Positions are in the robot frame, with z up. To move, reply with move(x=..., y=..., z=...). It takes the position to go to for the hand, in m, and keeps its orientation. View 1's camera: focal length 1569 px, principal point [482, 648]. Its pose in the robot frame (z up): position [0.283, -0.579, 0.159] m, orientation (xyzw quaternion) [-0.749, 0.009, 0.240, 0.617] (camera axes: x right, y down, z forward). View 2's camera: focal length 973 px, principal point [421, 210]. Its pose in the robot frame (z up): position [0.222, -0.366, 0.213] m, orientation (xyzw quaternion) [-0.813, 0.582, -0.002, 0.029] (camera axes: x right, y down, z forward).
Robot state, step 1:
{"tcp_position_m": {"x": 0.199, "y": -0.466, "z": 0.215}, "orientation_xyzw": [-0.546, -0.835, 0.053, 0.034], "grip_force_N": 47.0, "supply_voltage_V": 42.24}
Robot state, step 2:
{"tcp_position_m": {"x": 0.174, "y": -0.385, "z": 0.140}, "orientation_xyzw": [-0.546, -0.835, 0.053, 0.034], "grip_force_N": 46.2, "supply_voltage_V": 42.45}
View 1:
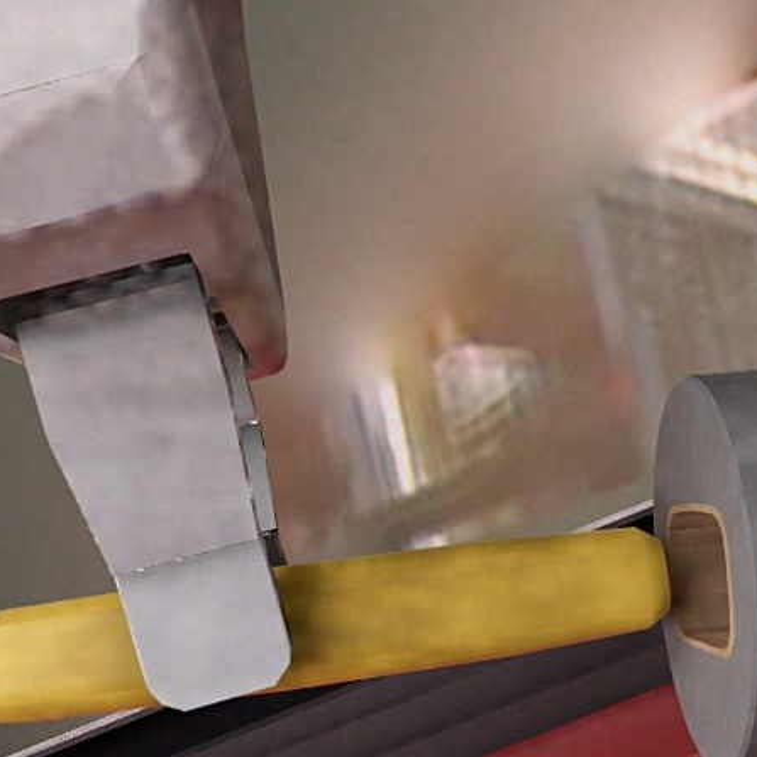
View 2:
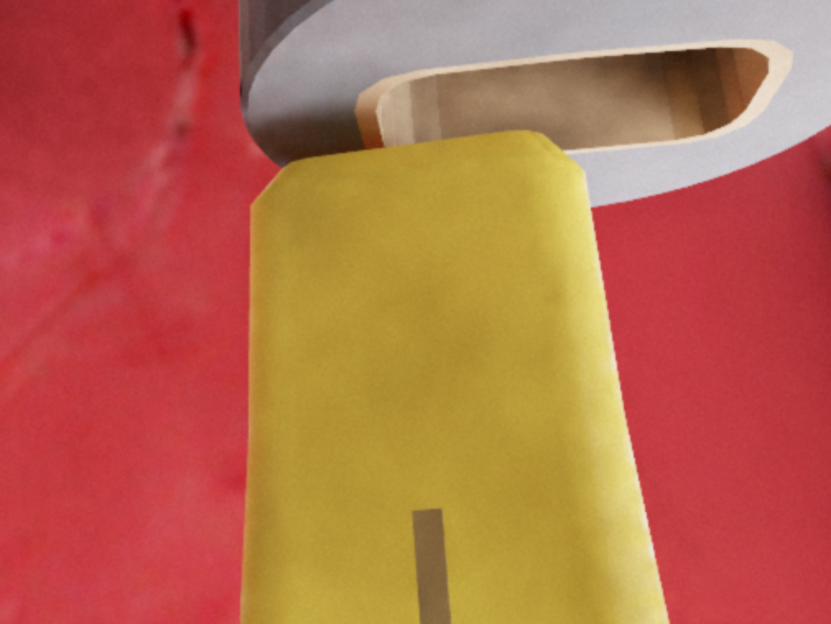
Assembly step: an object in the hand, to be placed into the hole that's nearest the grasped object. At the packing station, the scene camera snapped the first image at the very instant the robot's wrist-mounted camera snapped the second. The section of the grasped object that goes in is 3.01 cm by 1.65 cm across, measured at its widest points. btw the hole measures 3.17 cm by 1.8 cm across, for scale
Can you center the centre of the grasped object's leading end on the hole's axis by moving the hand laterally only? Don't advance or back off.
move(x=0.179, y=-0.397, z=0.140)

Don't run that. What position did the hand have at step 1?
{"x": 0.199, "y": -0.466, "z": 0.215}
